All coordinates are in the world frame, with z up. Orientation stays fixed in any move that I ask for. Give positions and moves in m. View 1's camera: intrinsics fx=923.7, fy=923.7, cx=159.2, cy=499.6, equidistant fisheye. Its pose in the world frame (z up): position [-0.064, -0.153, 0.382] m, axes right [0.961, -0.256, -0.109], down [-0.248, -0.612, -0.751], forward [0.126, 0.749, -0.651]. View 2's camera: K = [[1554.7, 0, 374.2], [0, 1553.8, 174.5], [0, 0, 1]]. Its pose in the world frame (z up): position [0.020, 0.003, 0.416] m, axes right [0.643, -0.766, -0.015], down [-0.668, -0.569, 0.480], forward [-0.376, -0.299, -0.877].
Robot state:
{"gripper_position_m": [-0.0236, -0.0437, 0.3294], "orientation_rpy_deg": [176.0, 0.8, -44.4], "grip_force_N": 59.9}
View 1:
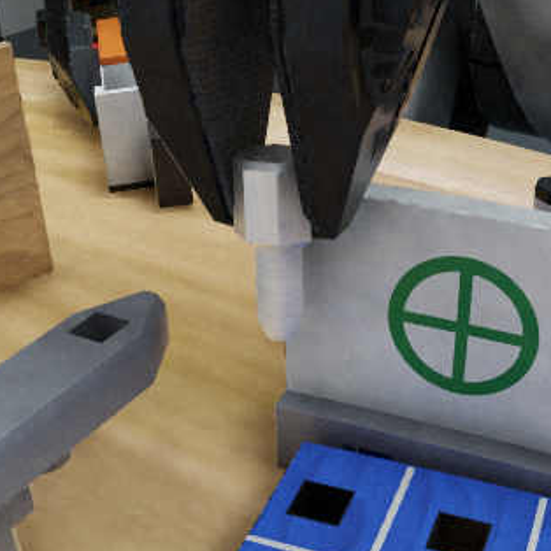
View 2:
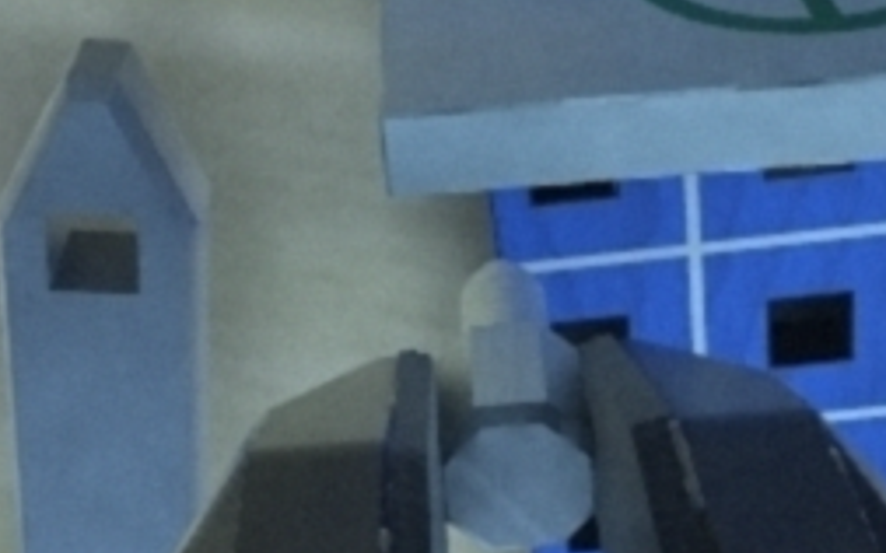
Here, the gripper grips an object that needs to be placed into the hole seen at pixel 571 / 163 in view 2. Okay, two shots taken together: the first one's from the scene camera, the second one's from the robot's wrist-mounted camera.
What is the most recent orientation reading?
[176.0, 0.8, -44.4]
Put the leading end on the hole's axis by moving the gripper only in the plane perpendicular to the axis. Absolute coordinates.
[-0.0209, -0.0521, 0.3294]
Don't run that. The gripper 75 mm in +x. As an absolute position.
[0.0514, -0.0437, 0.3294]
